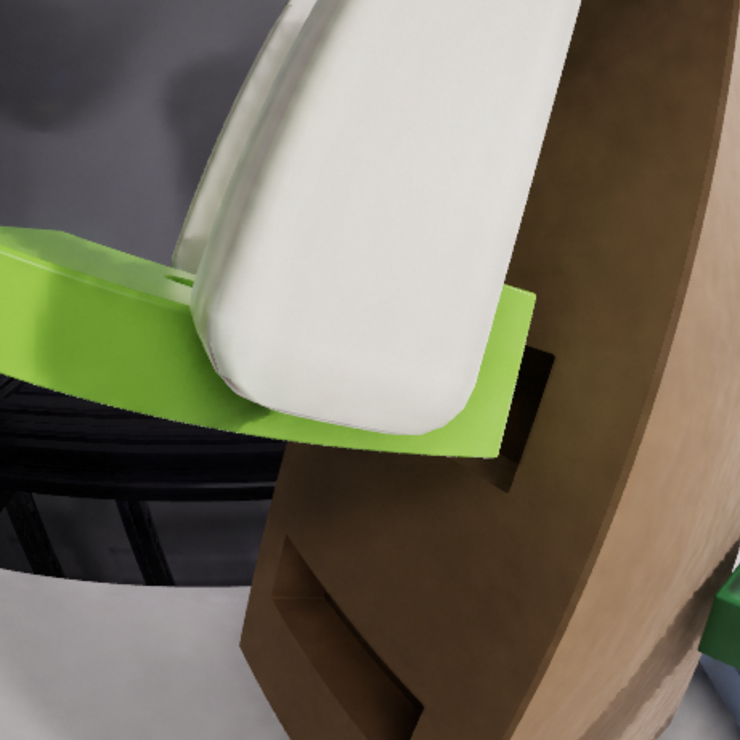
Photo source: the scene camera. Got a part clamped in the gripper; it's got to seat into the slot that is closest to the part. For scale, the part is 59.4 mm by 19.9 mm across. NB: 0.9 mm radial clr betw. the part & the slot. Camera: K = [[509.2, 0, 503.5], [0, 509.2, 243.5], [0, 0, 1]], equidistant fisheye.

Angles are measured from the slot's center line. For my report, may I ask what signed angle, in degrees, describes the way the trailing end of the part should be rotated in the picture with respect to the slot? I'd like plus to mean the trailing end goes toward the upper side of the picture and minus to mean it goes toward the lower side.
+3°

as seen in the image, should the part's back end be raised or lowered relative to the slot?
it should be raised.

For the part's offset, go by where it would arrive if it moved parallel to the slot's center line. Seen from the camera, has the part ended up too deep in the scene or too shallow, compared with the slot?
Too shallow

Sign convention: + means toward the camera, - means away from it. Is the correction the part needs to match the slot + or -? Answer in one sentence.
The correction is -.

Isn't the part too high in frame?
Yes

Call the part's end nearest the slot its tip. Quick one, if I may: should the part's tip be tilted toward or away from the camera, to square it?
Away

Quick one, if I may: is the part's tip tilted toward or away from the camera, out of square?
Toward

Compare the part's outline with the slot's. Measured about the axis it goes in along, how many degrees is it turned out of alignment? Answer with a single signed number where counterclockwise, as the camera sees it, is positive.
+3 degrees

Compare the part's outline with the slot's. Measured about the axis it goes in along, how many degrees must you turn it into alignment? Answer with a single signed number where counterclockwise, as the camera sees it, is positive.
-3 degrees
